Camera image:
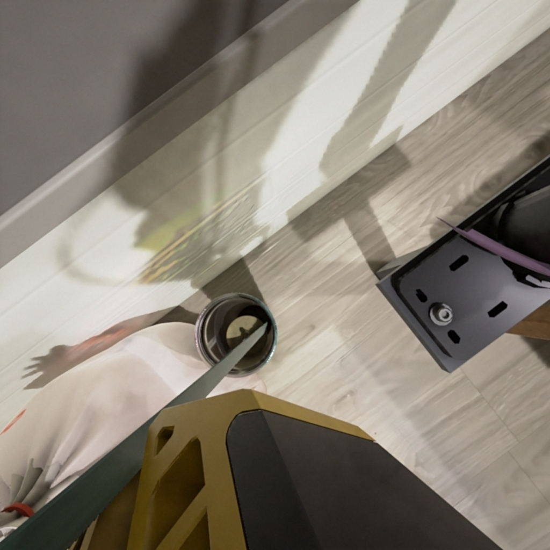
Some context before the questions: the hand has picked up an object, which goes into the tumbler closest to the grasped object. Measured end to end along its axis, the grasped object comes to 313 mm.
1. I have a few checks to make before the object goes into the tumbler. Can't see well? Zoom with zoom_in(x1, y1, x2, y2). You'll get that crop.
zoom_in(90, 200, 370, 480)
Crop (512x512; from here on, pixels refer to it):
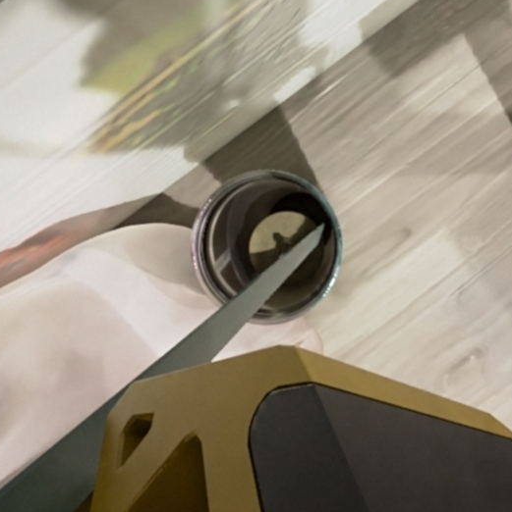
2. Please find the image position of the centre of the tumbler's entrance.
(265, 246)
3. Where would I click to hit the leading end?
(321, 231)
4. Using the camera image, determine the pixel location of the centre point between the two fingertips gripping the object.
(129, 448)
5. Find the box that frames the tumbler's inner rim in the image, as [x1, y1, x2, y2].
[193, 174, 338, 321]
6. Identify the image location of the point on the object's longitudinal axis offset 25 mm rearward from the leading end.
(316, 236)
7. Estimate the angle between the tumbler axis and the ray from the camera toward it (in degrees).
13
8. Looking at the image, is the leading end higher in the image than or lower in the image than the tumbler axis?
higher
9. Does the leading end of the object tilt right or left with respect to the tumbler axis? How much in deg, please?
1° right
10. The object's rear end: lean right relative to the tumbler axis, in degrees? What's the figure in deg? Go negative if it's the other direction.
-1
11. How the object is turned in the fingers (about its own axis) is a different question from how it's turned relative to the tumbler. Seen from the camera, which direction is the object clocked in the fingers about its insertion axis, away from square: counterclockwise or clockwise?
counterclockwise
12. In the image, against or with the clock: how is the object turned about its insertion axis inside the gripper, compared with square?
against the clock
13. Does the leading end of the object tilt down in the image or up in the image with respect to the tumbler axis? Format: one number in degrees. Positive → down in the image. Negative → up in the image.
0
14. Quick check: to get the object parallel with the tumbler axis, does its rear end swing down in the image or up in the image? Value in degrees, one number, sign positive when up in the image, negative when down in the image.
0
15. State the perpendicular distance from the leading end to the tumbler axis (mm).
35.6
